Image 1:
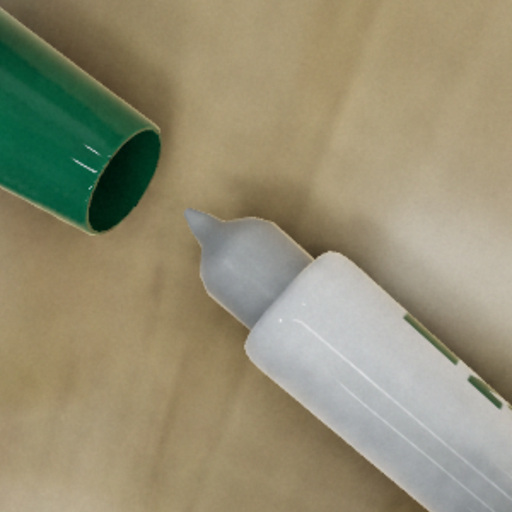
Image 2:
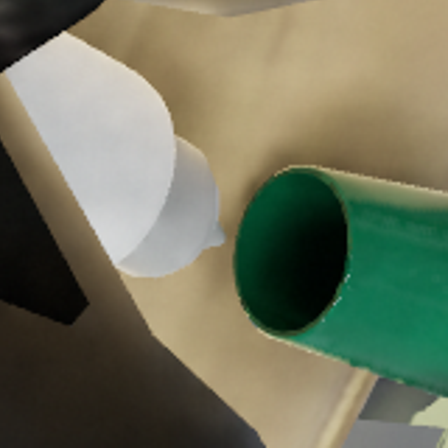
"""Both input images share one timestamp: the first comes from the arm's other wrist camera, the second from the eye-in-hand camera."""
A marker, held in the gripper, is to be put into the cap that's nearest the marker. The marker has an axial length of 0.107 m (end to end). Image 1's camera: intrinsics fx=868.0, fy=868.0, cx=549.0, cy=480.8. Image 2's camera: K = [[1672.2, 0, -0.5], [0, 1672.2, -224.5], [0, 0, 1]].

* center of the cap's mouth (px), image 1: (125,181)
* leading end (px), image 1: (186,210)
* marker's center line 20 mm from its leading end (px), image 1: (318,325)
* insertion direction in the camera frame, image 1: [-0.83, -0.52, -0.19]
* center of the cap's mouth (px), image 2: (290,250)
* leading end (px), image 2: (220,238)
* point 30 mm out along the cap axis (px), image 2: (14,175)
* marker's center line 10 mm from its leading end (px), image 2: (143,199)
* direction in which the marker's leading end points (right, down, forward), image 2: [0.71, 0.47, 0.53]
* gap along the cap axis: 7.3 mm
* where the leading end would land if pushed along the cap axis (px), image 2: (282,255)
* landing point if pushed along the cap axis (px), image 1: (130,174)
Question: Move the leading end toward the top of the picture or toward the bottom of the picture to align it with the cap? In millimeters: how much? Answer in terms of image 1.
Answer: 1.0 mm down
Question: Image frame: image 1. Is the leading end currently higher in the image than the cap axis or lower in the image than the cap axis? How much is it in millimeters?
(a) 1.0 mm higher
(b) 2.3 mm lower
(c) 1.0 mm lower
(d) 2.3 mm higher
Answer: a
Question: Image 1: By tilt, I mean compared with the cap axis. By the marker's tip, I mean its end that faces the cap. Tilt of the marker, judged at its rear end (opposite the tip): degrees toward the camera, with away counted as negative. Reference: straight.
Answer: -3°
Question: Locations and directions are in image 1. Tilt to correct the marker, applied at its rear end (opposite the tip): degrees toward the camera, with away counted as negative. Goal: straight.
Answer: 3°
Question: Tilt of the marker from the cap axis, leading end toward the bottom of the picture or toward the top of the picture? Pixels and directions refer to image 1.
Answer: up
